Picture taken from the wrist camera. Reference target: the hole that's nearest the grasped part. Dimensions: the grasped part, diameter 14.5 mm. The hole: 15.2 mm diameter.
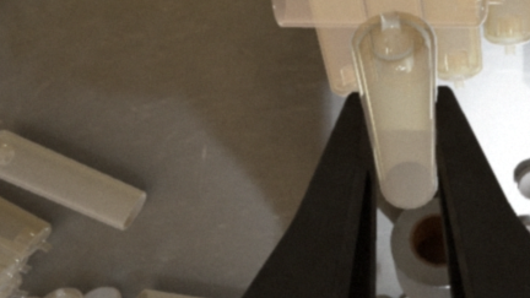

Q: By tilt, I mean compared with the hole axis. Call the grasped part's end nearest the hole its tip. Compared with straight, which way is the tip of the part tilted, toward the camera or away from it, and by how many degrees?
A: Away from the camera, 4.2°
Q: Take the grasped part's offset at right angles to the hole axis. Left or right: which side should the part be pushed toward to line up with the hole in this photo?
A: right
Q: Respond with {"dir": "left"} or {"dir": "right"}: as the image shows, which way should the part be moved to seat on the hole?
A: {"dir": "right"}
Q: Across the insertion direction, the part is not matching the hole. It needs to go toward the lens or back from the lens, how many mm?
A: Toward the lens, 3 mm.
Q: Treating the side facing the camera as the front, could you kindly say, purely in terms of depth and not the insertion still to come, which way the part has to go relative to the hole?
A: Toward the front
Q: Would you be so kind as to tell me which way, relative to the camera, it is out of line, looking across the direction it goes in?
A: Away from the camera
